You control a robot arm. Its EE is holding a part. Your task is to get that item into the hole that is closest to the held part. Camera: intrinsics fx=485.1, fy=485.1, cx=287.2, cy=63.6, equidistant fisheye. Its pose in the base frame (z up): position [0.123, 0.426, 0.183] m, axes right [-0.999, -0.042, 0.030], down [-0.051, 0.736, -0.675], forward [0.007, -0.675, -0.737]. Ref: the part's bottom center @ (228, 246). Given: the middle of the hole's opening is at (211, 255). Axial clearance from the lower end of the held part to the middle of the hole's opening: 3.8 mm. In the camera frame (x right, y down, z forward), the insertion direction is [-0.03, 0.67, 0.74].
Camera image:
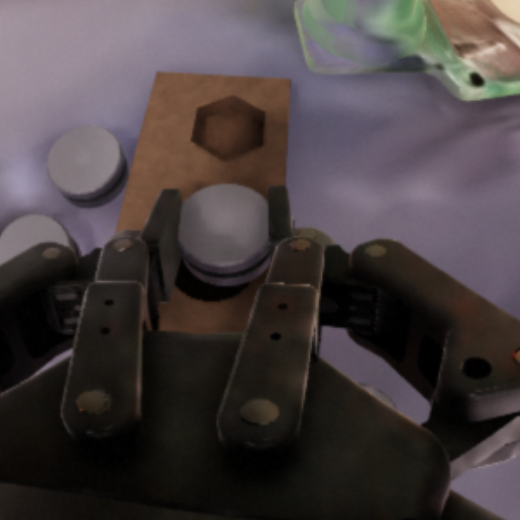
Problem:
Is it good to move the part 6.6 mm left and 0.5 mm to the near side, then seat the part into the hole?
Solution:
Not yet. Tilt the part's top 11° to the near side, pivoting on its bottom. Then make that move, and guide it straight in.
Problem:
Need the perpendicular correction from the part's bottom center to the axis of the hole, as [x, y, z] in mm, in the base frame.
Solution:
[6.1, 2.8, 0.0]
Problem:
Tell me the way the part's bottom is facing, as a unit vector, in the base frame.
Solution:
[-0.04, 0.20, -0.98]
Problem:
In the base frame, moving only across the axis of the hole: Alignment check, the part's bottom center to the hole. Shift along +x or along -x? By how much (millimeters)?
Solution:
+x, 6.1 mm
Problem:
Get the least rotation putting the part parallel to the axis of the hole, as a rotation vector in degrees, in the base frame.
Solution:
[-11, -2, 0]
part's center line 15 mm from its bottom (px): (224, 222)
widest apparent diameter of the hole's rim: 96 px
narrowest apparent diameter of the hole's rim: 88 px
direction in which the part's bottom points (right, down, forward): [0.00, 0.81, 0.59]
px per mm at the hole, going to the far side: 2.5
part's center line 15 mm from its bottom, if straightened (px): (224, 230)
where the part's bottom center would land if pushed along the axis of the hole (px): (229, 250)
